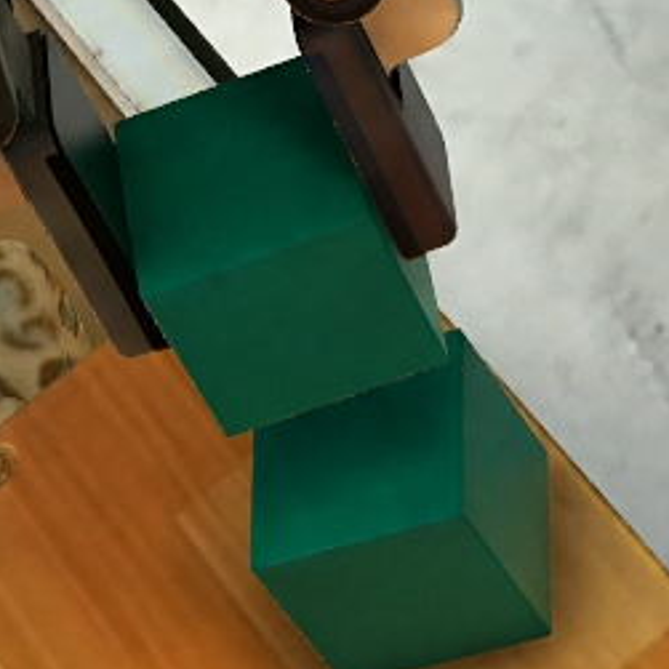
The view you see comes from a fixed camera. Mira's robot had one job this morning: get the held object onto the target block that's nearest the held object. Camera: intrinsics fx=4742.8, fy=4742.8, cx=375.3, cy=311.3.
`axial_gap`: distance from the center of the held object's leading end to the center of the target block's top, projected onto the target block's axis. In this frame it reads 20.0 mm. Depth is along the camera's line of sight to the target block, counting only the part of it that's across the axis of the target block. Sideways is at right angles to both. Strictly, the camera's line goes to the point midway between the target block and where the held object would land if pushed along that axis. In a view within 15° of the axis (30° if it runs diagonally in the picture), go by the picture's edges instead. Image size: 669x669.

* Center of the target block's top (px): (354, 446)
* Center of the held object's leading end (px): (321, 314)
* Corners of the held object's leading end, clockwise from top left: (196, 267), (413, 190), (451, 363), (226, 441)
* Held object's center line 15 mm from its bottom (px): (279, 239)
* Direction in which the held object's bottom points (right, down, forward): [0.33, 0.60, 0.73]
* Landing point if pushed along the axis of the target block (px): (388, 405)
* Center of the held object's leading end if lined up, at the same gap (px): (286, 356)

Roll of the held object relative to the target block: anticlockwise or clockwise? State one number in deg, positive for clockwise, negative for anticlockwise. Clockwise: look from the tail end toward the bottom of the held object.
-9.4

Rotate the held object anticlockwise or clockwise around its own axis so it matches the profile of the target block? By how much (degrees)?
9.4 deg clockwise

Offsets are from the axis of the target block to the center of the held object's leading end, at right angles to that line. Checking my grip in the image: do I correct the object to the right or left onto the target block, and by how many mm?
Left, 6 mm

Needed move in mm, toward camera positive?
2 mm

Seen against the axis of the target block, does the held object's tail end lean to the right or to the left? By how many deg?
4.7 deg right

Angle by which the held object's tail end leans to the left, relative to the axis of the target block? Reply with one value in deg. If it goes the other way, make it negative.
-4.7

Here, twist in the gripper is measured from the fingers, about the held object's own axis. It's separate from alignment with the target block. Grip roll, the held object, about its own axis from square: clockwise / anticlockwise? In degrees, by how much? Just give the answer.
0.6 deg anticlockwise
